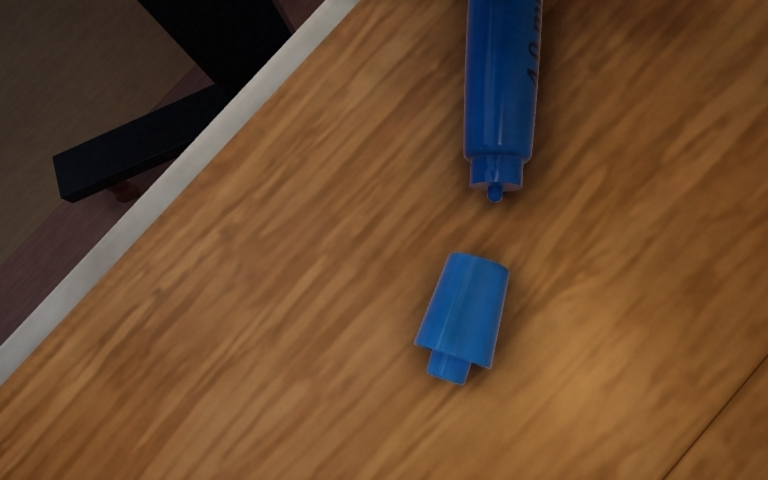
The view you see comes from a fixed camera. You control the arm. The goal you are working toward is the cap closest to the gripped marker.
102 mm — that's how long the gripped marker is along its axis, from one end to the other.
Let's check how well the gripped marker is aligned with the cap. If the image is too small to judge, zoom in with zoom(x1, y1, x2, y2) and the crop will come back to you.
zoom(350, 20, 650, 320)
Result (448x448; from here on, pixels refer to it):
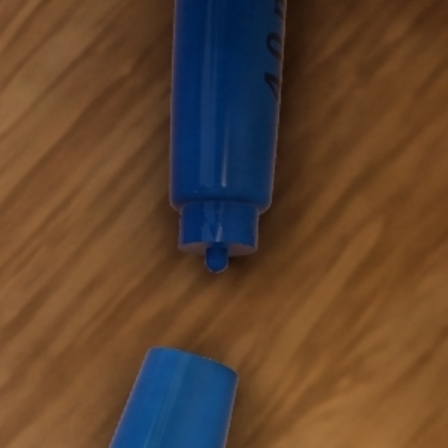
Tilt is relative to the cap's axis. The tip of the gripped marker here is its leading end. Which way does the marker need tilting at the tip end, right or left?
Left
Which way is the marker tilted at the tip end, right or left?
Right
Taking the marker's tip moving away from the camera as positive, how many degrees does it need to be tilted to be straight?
-7°
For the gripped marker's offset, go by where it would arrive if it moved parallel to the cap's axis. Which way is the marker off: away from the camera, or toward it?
away
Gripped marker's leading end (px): [216, 272]
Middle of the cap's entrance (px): [193, 362]
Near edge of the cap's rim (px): [195, 354]
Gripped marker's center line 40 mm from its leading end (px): [228, 30]
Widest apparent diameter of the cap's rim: 85 px
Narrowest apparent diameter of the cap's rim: 15 px
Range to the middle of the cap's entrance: 13.4 cm
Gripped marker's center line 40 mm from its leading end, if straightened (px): [282, 51]
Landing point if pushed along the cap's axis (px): [188, 363]
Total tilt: 15 degrees
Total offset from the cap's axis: 2 mm
